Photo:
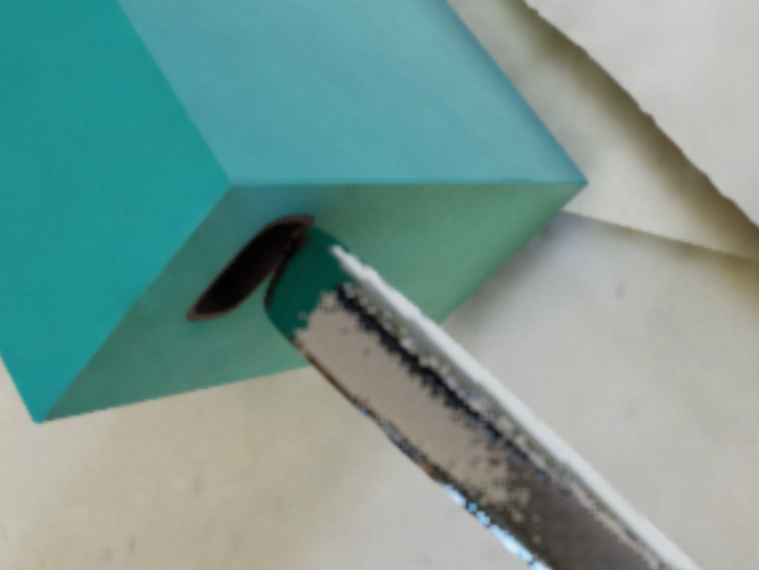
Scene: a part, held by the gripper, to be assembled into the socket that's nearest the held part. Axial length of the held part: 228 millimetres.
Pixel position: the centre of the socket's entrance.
[249, 269]
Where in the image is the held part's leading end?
[283, 263]
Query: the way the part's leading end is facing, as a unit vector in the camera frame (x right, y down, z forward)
[-0.67, -0.56, 0.48]
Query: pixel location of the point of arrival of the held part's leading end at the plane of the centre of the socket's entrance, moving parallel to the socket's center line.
[275, 251]
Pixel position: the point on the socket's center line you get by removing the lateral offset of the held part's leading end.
[257, 281]
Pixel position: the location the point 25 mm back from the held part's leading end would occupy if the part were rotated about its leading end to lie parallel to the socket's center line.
[387, 421]
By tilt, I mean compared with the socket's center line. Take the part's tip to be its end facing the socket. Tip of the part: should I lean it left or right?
Right.
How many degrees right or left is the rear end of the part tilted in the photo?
11° right.
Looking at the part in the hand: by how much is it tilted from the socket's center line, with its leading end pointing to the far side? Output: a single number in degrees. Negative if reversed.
+16
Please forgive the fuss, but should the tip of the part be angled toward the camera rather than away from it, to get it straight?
Yes
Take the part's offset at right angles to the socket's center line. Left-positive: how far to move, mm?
4.2 mm
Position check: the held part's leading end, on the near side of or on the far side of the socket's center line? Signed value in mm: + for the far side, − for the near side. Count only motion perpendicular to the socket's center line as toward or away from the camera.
-0.3
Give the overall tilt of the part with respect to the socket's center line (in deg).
19
